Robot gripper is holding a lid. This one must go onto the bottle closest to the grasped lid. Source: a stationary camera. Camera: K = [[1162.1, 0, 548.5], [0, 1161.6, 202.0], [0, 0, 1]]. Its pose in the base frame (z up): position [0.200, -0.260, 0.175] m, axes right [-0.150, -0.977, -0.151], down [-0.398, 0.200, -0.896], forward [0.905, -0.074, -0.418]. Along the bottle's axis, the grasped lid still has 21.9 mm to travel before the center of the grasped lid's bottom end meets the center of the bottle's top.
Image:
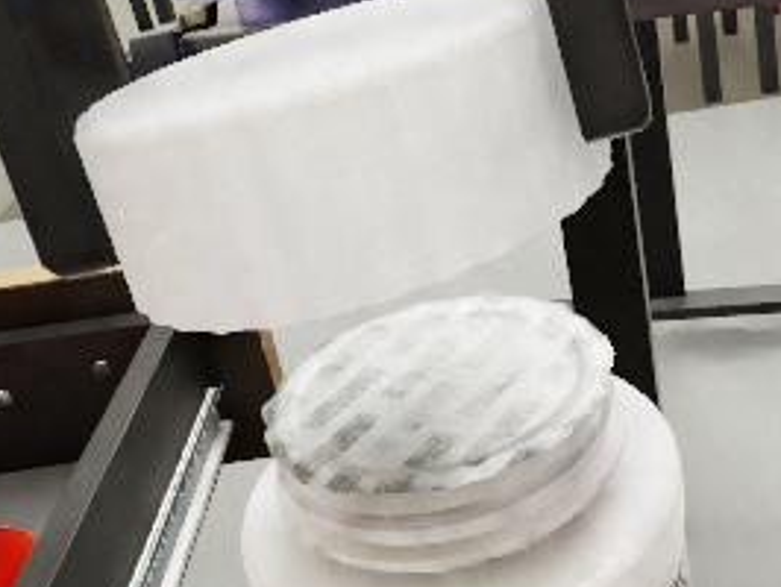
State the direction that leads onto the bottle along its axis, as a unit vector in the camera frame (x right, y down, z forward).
[0.15, 0.90, 0.42]
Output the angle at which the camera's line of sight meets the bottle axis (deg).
58°
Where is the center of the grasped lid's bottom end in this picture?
(377, 216)
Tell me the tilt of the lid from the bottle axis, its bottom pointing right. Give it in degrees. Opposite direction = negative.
5
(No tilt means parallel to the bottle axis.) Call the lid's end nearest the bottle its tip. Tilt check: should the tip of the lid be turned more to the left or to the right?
left
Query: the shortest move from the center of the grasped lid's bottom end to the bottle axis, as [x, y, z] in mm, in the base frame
[1.5, -2.1, 0.0]
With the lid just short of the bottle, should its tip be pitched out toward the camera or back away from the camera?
Back away from the camera
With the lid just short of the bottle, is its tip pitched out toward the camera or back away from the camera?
Out toward the camera
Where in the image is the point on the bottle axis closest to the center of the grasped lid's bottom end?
(397, 206)
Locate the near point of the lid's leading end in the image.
(392, 301)
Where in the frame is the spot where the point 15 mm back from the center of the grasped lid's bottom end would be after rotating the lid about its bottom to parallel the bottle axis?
(346, 83)
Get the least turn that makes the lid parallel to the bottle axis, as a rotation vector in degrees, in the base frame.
[5, -7, 0]
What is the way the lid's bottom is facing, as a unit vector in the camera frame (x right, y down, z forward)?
[0.25, 0.92, 0.31]
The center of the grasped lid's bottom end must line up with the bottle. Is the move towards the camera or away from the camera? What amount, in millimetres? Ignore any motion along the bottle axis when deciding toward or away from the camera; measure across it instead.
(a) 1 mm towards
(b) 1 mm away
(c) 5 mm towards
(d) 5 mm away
b
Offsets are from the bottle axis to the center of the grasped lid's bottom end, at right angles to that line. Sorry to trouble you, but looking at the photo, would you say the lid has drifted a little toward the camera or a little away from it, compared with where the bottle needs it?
toward
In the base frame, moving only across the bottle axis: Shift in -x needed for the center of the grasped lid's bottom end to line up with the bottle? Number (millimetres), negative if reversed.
-2
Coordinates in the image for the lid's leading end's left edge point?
(138, 291)
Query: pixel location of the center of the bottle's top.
(436, 376)
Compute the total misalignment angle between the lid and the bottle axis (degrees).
8°
